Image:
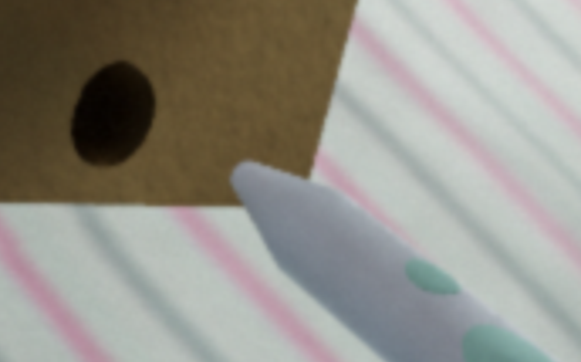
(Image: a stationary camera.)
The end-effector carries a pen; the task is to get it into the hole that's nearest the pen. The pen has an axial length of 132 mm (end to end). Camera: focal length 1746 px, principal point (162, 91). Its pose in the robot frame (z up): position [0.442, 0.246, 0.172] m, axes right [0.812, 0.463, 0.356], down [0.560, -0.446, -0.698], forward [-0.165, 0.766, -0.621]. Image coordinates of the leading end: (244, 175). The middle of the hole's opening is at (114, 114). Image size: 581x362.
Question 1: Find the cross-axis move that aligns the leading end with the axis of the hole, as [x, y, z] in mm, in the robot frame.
[0.4, 0.4, -0.4]
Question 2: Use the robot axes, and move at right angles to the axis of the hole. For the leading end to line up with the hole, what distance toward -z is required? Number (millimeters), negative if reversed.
0
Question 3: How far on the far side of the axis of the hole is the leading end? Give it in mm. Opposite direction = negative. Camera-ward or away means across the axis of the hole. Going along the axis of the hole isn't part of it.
-1
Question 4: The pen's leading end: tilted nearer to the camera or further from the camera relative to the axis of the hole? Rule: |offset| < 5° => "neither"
Further
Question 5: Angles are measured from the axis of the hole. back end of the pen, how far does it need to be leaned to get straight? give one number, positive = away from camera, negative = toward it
+6.7°
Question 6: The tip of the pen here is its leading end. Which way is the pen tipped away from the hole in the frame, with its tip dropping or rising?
rising
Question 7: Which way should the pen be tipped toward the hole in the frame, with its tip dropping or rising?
dropping
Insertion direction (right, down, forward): [-0.65, -0.29, 0.71]
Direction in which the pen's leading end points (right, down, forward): [-0.49, -0.40, 0.78]
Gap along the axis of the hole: 20 mm
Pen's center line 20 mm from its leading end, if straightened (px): (401, 250)
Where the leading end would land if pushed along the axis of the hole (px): (110, 111)
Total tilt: 11.6°
